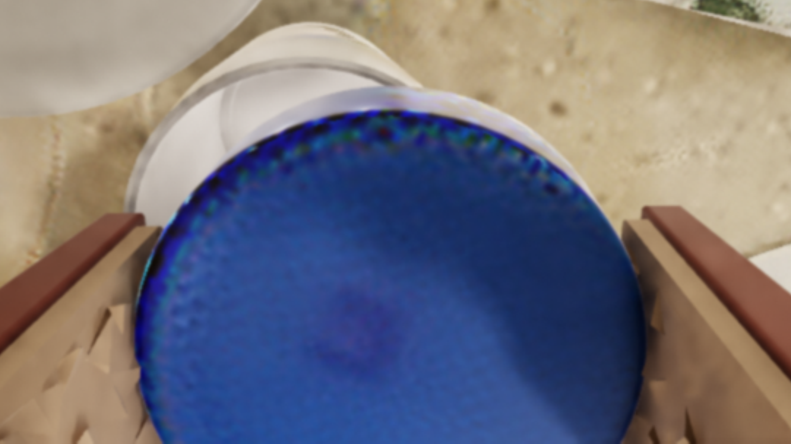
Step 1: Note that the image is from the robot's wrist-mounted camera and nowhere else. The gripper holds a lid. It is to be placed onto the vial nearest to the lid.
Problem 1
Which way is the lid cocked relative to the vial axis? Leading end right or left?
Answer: Right
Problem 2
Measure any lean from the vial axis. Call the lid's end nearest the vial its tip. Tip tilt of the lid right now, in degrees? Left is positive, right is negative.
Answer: -7°
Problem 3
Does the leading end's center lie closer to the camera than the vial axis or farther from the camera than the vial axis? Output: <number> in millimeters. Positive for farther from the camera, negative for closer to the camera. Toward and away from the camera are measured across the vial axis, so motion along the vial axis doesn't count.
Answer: 3.3
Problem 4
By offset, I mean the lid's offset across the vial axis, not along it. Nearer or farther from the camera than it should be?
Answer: farther
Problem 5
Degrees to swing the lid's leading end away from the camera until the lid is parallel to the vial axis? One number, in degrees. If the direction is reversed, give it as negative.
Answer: -2
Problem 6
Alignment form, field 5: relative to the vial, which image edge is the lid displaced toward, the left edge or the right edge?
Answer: Right edge
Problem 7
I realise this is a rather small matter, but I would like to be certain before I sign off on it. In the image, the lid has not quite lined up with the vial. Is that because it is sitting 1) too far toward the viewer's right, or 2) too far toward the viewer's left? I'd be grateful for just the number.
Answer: 1
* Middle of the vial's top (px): (310, 237)
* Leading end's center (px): (394, 305)
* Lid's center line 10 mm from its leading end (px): (390, 363)
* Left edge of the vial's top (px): (122, 257)
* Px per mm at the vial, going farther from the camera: 9.1
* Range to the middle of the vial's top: 7.6 cm
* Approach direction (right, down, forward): [-0.13, -0.32, 0.94]
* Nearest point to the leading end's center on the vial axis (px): (309, 282)
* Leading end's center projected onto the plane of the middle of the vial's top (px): (385, 259)
